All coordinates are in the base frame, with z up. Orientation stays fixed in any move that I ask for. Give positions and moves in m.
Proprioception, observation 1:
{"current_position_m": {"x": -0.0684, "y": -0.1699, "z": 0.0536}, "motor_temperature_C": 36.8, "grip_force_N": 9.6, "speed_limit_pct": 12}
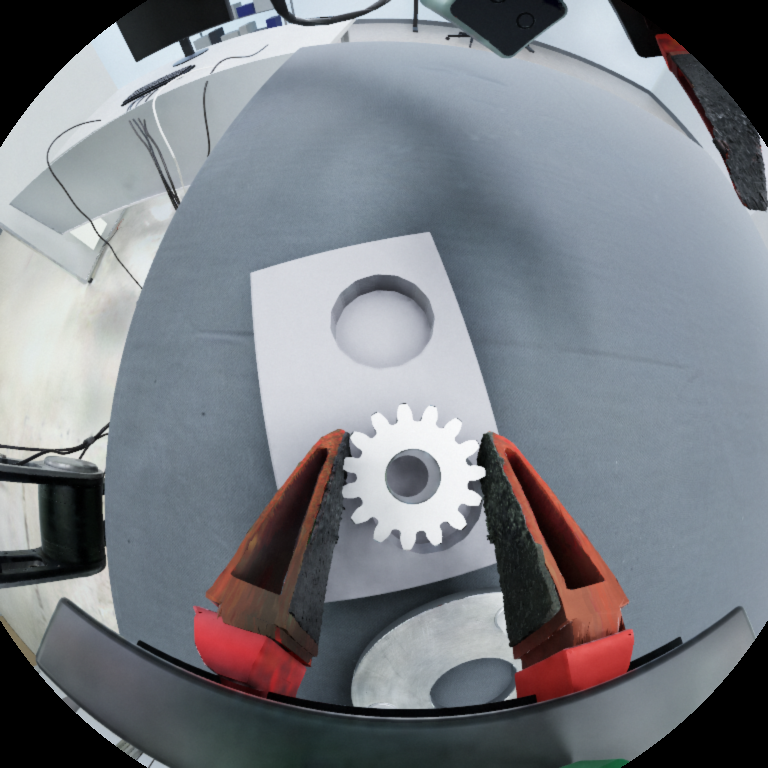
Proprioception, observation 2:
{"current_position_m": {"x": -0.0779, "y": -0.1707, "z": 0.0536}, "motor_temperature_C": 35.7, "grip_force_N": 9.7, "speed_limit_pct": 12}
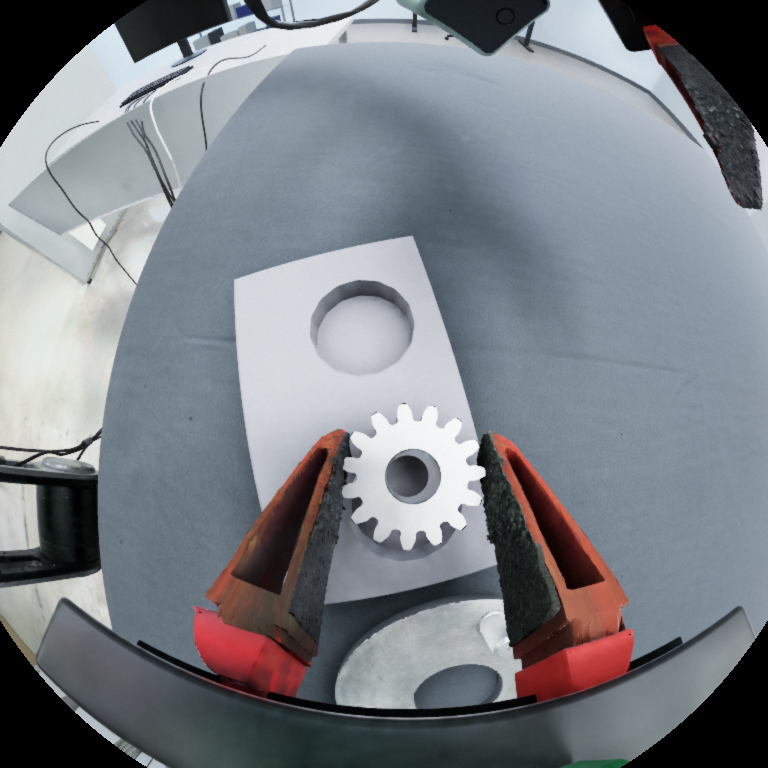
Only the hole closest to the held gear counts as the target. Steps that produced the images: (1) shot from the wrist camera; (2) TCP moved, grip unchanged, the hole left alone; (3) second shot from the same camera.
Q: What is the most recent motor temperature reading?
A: 35.7 C

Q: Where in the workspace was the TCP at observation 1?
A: {"x": -0.0684, "y": -0.1699, "z": 0.0536}
